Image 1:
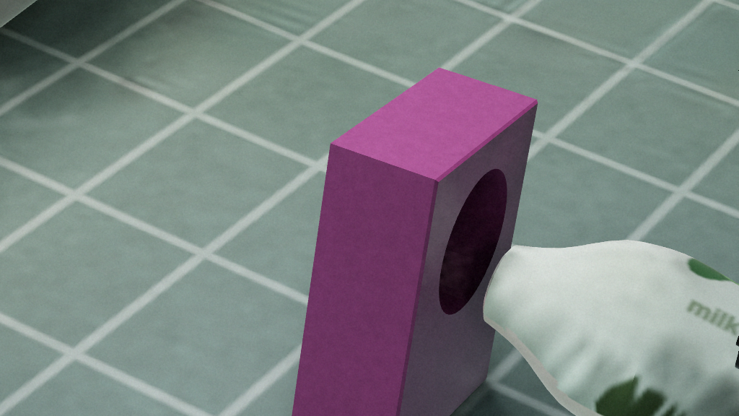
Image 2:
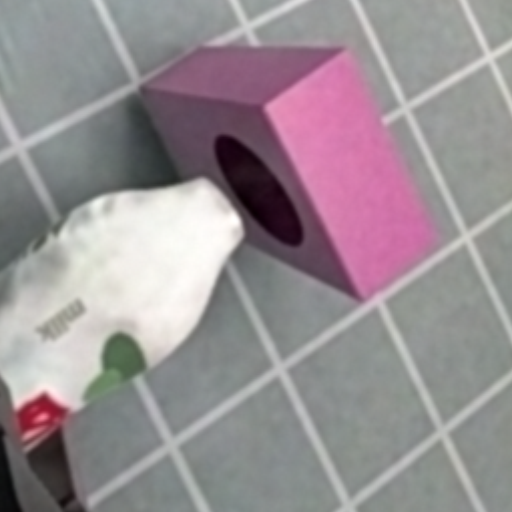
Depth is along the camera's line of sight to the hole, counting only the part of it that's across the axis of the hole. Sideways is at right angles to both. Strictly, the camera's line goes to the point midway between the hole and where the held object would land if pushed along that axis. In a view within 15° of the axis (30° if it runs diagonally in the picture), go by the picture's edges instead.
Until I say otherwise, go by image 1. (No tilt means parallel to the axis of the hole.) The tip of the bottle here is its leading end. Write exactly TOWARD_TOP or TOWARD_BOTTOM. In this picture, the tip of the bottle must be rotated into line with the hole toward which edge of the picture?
TOWARD_BOTTOM
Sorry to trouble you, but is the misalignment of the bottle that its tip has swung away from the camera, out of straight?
No
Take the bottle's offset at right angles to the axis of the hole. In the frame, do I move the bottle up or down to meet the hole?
up
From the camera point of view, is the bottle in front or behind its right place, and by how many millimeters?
Behind, 6 mm
